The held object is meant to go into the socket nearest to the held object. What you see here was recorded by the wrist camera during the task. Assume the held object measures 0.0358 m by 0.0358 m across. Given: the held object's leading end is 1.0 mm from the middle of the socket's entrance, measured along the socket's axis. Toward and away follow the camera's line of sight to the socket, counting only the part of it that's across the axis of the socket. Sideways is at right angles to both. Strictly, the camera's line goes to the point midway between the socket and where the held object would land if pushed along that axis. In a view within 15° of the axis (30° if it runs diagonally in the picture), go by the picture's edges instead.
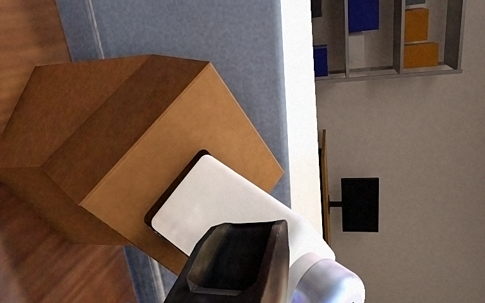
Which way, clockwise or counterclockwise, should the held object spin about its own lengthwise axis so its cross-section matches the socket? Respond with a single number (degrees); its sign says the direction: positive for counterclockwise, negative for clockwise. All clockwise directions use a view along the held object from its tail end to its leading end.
-4
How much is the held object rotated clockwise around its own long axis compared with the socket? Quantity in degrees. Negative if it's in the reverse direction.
-4
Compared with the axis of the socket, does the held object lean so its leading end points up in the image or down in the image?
up
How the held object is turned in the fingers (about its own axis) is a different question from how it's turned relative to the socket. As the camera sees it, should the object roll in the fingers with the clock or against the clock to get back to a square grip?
with the clock
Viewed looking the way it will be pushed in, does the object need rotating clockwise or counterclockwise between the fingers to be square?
clockwise
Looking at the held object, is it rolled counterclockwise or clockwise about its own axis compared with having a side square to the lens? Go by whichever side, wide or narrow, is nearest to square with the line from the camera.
clockwise
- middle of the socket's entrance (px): (198, 207)
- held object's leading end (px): (200, 206)
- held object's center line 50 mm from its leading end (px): (284, 267)
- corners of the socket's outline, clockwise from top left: (203, 145), (245, 196), (194, 263), (140, 220)
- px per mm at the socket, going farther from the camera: 1.7
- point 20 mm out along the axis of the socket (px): (228, 225)
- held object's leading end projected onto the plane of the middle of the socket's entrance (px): (199, 205)
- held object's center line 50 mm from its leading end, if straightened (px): (288, 259)
